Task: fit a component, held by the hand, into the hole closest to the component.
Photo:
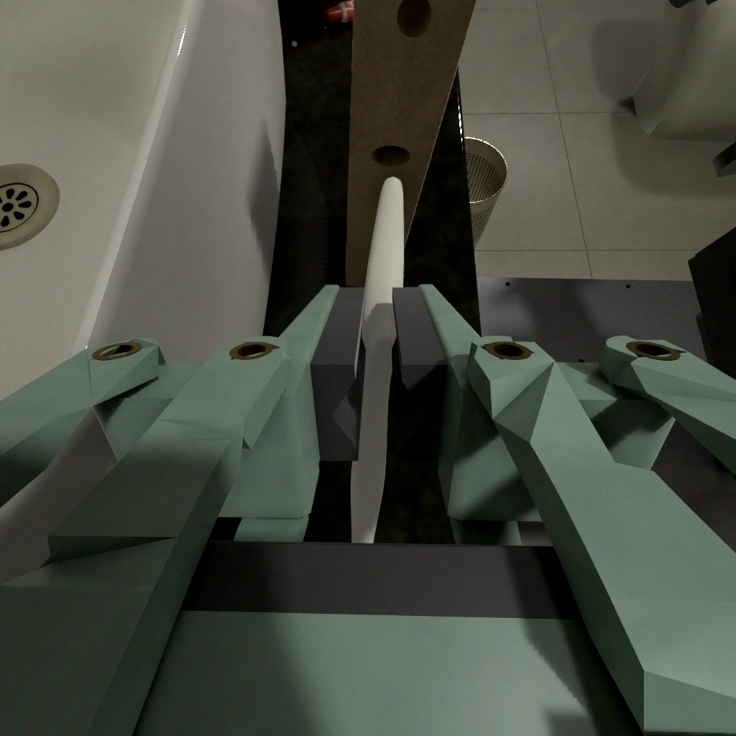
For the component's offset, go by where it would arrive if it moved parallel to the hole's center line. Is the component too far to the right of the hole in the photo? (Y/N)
Y
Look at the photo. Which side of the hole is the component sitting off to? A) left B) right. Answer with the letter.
B
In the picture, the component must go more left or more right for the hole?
More left
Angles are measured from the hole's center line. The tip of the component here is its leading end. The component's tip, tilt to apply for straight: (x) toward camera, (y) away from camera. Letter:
y
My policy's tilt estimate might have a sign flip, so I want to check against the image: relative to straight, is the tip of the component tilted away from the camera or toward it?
The tip is tilted toward the camera.
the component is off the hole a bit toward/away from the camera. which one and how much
toward, 2 mm
